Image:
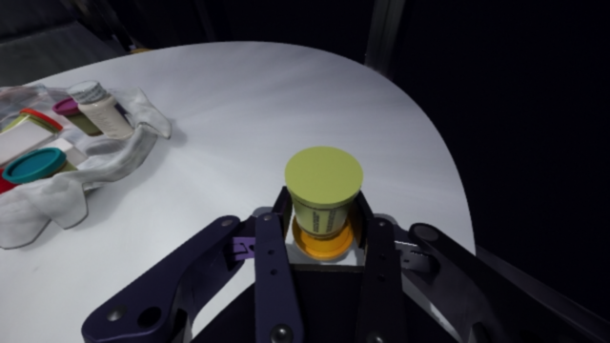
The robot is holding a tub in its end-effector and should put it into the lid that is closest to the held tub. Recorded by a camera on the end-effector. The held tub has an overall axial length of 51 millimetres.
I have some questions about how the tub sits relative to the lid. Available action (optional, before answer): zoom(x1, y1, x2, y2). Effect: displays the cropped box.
zoom(240, 130, 390, 280)
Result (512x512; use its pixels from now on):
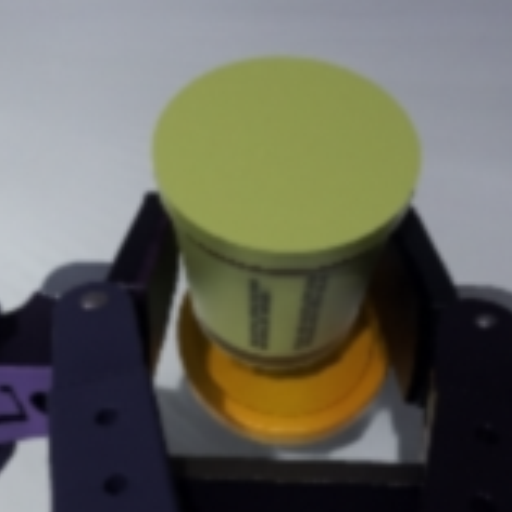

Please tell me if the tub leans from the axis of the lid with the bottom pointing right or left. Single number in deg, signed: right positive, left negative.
-1

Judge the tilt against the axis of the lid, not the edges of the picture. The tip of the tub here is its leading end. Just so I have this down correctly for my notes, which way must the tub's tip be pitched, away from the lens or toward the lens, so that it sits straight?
Away

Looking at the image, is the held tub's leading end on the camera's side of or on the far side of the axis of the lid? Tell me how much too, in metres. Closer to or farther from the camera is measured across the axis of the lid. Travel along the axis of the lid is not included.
Far side, 0.0033 m

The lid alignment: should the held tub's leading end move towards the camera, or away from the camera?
Towards

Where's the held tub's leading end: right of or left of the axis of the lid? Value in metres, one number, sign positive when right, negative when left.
-0.0024

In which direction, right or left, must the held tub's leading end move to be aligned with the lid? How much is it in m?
Right, 0.0024 m
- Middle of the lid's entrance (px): (283, 323)
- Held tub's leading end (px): (274, 293)
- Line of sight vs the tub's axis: 30 degrees
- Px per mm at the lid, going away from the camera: 3.9
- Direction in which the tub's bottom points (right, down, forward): [0.03, 0.68, 0.73]
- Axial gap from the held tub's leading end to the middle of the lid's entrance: 0.0082 m
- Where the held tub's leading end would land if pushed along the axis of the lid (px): (273, 310)
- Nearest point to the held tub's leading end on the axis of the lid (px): (284, 307)
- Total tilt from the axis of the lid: 2 degrees
